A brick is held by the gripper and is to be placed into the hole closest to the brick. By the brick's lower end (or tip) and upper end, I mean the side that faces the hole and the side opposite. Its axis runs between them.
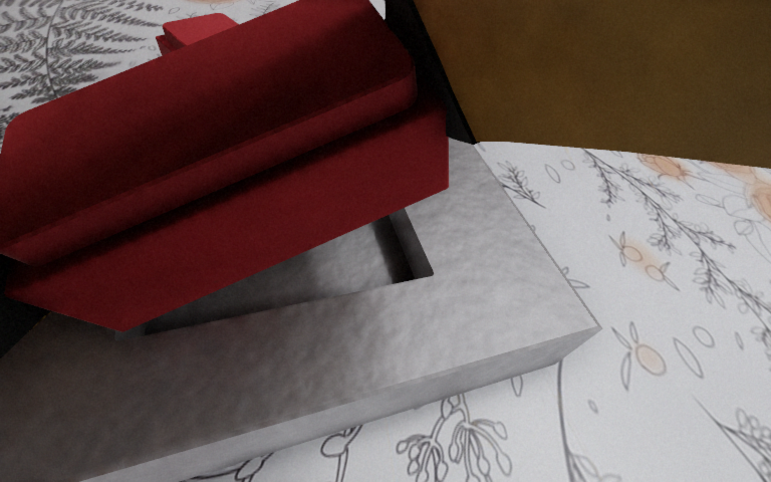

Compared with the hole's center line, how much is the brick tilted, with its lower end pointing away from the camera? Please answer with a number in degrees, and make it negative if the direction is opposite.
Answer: 6
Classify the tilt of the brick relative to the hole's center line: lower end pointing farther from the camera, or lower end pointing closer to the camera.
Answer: Farther
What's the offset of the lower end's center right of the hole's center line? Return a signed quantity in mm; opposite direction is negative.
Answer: -0.9
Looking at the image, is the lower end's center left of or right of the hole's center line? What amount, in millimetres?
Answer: Left, 0.9 mm
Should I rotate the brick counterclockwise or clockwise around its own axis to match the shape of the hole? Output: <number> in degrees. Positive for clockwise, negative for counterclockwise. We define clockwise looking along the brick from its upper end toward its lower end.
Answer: 5
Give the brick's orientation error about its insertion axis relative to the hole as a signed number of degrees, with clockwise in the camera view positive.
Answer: -5°
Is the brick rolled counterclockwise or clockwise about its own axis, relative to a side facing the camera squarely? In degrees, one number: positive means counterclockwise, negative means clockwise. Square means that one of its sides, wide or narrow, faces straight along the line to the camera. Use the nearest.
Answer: -15
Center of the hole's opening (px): [282, 243]
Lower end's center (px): [269, 194]
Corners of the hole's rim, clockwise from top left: [132, 212], [392, 180], [435, 275], [114, 341]
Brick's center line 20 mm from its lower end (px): [211, 118]
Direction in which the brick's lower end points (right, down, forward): [0.16, 0.46, 0.87]
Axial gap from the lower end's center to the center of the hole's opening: 16.1 mm
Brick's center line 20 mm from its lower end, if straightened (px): [252, 102]
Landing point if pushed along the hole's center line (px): [278, 244]
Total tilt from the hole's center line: 19°
